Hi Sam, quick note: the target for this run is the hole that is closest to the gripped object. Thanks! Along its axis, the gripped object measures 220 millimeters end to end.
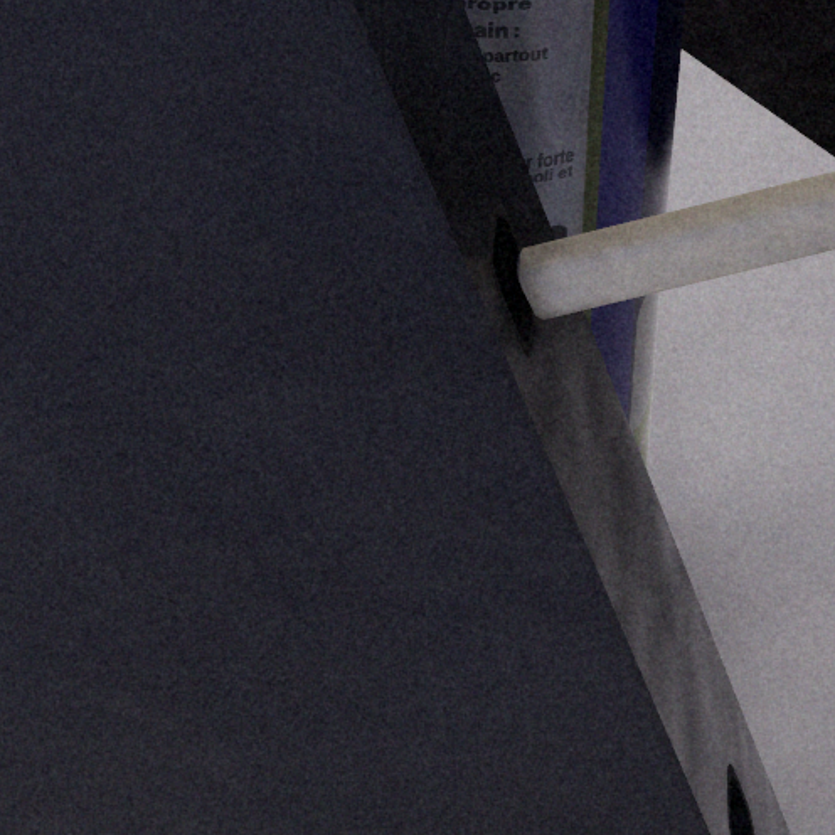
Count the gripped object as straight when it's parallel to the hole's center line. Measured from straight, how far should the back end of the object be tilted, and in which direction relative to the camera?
2°, away from the camera

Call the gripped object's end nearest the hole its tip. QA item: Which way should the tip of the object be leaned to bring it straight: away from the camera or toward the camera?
The tip should be leaned 2° toward the camera.

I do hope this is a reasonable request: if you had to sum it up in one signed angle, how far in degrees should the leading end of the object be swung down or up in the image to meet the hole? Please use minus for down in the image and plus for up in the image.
+2°

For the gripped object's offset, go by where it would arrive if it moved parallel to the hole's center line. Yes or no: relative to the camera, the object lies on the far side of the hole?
No

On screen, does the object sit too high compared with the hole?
No
